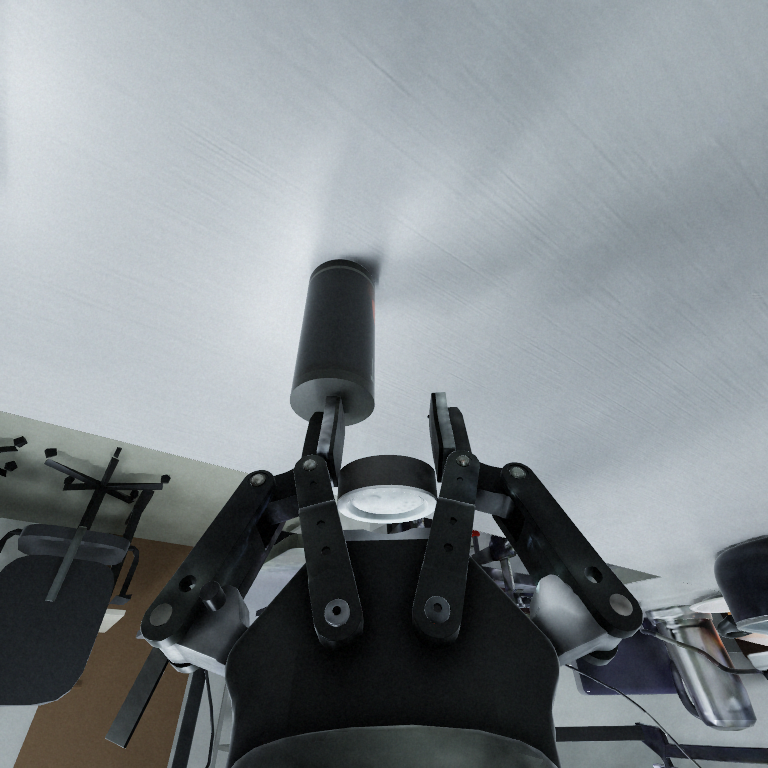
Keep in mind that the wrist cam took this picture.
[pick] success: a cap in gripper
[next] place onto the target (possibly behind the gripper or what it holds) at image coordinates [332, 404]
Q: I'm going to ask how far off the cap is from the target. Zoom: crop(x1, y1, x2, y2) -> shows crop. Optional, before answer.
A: crop(150, 270, 510, 630)
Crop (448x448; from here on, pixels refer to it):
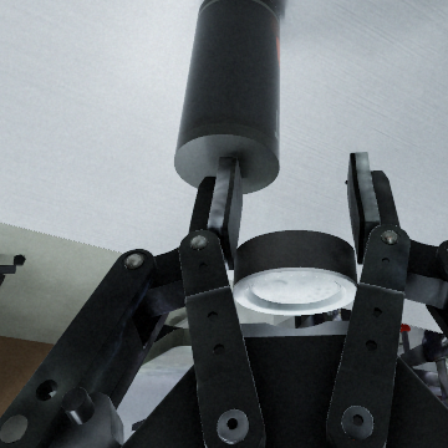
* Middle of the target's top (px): [227, 167]
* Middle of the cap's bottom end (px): [294, 257]
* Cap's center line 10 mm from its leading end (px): [295, 286]
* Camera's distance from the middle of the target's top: 19.2 cm
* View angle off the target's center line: 55°
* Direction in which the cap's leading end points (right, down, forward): [-0.01, -0.80, 0.60]
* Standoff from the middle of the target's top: 37.5 mm
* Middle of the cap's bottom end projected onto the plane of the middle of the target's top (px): [293, 166]
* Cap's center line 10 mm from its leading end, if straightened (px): [295, 286]
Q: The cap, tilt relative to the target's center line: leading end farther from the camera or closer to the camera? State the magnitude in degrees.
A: Closer, 1°
